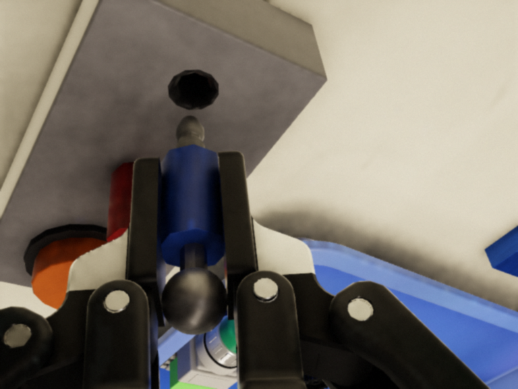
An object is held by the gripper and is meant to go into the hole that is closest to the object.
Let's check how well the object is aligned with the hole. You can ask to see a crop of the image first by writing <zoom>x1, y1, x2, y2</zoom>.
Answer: <zoom>110, 30, 280, 200</zoom>
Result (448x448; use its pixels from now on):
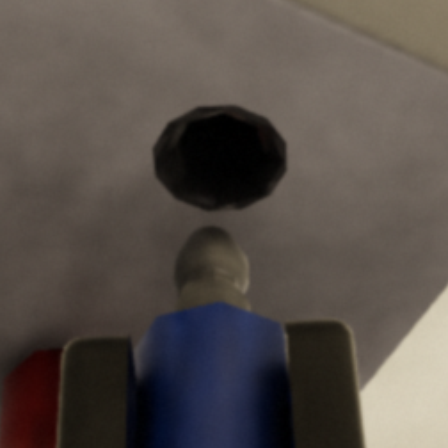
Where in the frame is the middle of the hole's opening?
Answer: (220, 159)
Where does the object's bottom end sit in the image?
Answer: (210, 241)
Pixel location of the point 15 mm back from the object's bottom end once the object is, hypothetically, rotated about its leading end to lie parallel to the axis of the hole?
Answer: (214, 338)
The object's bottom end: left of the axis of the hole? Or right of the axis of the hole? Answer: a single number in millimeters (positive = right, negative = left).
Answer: -2
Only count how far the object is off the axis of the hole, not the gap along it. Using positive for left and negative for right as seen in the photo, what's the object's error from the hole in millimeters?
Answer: +2 mm
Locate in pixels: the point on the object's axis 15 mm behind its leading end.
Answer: (213, 338)
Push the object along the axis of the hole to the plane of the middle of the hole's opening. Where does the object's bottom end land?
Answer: (207, 176)
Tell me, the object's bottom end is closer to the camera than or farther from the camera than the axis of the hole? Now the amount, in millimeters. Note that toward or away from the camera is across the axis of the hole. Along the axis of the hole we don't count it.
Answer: 2 mm farther
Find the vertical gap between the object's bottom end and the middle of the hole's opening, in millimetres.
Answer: 11
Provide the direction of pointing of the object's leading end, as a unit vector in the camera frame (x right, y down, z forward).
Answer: [-0.09, -0.75, 0.65]
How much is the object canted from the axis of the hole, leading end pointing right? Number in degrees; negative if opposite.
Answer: 1
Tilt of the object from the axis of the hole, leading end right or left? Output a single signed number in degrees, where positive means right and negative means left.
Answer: 1
